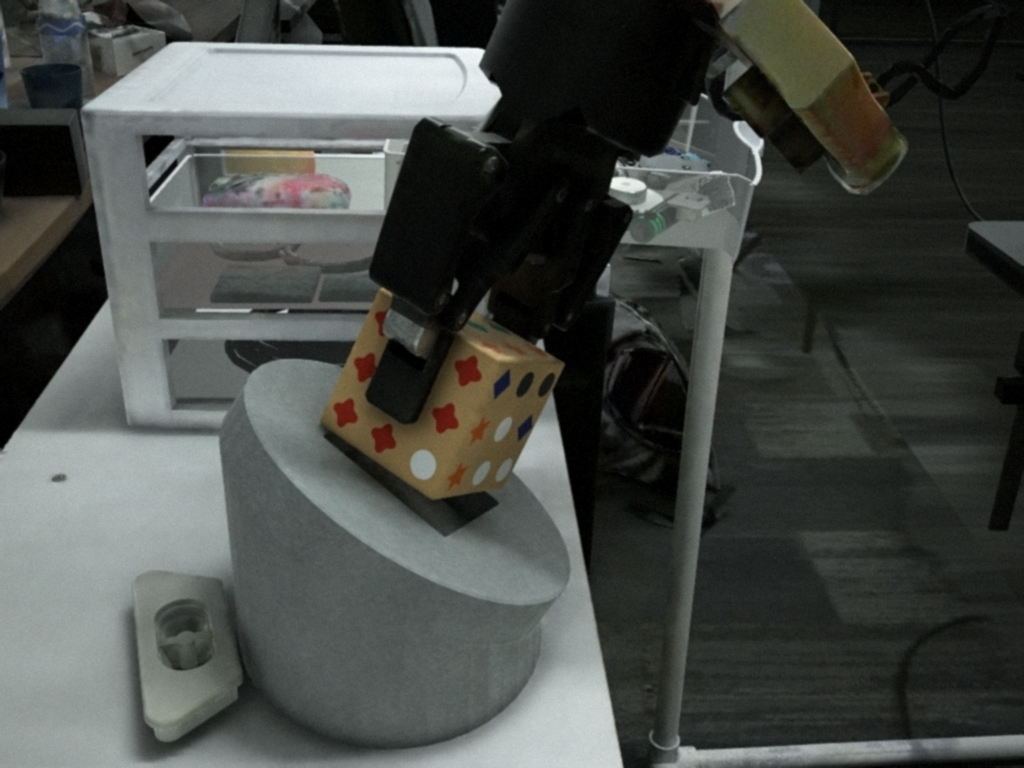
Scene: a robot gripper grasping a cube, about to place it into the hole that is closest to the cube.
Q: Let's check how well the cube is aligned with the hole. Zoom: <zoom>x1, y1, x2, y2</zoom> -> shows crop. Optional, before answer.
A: <zoom>240, 160, 620, 540</zoom>
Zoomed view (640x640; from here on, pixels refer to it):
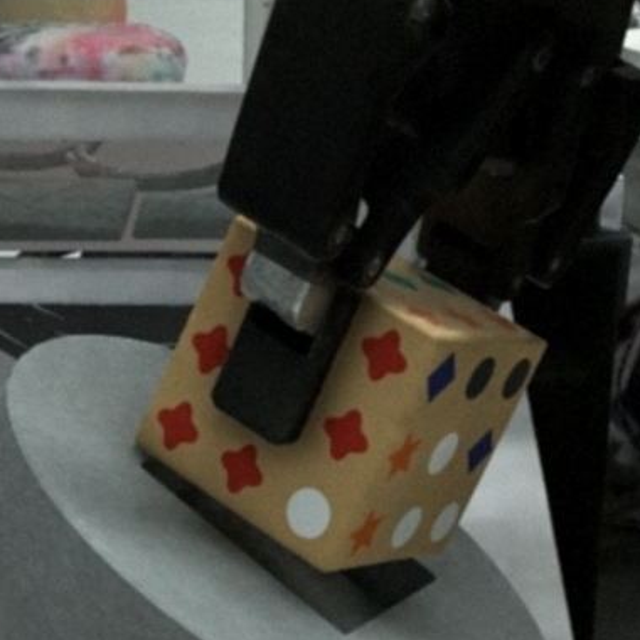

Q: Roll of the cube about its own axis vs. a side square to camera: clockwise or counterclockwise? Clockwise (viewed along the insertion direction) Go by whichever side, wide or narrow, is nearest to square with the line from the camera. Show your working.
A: Across its leading end, its midline runs from x=202, y=439 to x=388, y=564
Square to the camera, that would run from x=180, y=447 to x=404, y=552
So it's rolled about 27° clockwise
Final answer: clockwise

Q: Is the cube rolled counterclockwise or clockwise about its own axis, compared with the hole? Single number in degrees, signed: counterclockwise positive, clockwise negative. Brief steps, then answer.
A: Across its leading end, its midline runs from x=202, y=439 to x=388, y=564
Matched to the hole, that would run from x=191, y=441 to x=396, y=561
So it's rolled about 10° clockwise
Final answer: -10

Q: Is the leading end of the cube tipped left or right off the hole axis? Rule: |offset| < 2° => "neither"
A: right

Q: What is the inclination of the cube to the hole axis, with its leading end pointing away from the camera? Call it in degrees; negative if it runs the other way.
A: -4

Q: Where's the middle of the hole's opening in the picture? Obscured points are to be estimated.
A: x=295, y=524

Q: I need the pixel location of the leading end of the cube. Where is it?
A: x=292, y=500

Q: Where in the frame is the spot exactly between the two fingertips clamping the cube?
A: x=317, y=439

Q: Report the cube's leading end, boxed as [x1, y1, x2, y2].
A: [129, 437, 445, 575]

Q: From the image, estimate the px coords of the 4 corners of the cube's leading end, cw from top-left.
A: x=129, y=442, x=266, y=437, x=445, y=554, x=323, y=575

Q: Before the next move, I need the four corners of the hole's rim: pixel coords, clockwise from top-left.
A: x=137, y=464, x=254, y=428, x=438, y=578, x=344, y=636

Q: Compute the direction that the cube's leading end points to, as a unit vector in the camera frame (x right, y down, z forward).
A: [-0.43, 0.88, 0.21]

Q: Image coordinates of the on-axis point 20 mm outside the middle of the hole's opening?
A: x=341, y=457

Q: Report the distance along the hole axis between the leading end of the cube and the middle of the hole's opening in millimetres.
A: 5.1 mm

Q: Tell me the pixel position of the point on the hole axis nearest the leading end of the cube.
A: x=307, y=507

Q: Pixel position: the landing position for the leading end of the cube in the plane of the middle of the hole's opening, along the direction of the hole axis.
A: x=281, y=517
